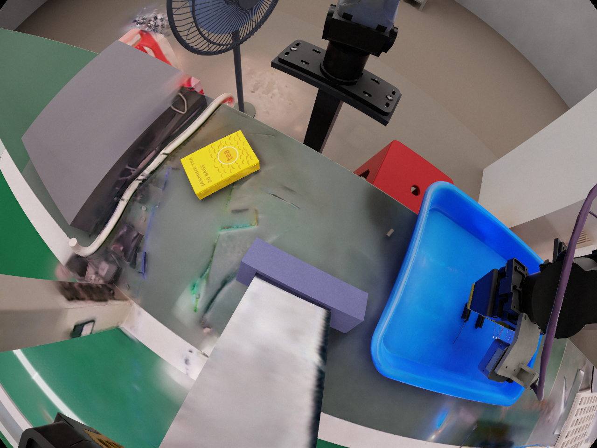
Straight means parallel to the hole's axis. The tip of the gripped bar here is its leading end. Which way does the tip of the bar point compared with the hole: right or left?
Left
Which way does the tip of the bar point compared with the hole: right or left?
Left
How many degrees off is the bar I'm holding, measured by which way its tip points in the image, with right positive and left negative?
-4°
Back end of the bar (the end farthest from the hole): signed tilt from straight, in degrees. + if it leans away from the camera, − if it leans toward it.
-19°
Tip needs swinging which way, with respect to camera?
Toward the camera.
